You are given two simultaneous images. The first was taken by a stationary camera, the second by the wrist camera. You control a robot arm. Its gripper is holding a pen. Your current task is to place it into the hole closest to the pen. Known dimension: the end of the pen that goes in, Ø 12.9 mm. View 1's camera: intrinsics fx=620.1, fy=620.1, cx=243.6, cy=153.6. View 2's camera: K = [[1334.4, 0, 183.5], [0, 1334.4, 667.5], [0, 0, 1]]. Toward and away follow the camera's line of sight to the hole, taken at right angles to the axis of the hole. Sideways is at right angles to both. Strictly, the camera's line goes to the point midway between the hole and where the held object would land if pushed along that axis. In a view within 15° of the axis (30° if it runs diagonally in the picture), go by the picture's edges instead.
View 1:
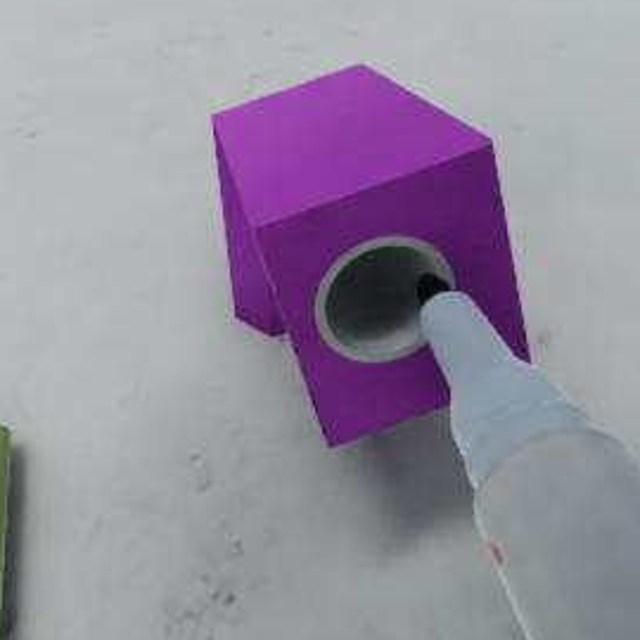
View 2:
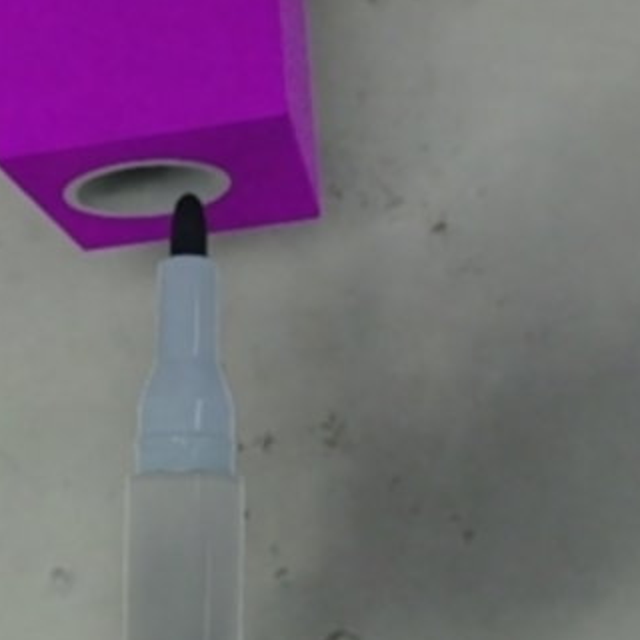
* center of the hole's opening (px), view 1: (385, 301)
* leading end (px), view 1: (425, 279)
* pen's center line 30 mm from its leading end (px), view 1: (548, 480)
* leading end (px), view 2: (189, 193)
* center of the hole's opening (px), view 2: (147, 190)
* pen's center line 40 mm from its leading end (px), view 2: (183, 558)
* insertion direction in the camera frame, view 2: [-0.08, -1.00, -0.03]
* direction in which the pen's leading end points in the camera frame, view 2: [0.02, -1.00, -0.03]
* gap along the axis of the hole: 1.9 mm
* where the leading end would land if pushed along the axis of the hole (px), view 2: (187, 176)
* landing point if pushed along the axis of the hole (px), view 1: (419, 271)
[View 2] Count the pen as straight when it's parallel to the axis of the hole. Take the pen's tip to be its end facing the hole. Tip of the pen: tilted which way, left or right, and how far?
6° to the right
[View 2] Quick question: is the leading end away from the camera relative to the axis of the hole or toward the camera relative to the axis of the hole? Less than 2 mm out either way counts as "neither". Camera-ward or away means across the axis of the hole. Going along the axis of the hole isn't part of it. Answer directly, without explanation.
toward
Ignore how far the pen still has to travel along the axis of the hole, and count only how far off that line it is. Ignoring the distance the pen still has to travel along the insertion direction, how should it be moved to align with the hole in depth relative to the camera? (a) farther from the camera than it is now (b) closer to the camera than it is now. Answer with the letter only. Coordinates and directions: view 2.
a
